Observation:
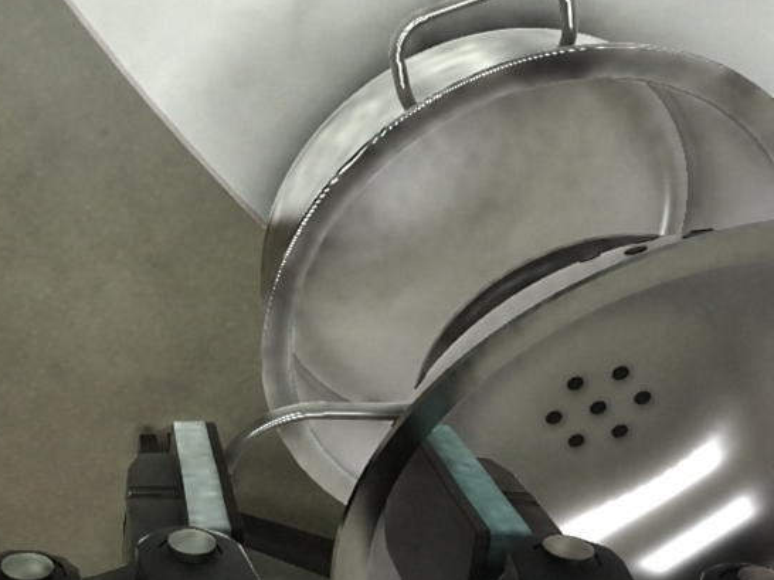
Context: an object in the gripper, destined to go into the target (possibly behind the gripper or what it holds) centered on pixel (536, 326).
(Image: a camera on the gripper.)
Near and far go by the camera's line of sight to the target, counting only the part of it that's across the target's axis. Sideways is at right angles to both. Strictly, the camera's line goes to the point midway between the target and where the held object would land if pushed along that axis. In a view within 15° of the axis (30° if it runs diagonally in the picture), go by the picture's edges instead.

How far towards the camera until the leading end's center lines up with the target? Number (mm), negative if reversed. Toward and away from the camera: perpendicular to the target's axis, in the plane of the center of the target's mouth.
1.7
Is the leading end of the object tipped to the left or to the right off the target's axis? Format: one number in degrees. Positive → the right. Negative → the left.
2.2
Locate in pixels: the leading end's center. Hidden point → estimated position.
(581, 383)
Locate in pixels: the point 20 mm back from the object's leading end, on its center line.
(632, 455)
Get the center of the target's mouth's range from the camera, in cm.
21.9 cm
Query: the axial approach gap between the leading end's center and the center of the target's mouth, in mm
17.9
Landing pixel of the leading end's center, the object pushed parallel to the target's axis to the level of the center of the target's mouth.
(540, 332)
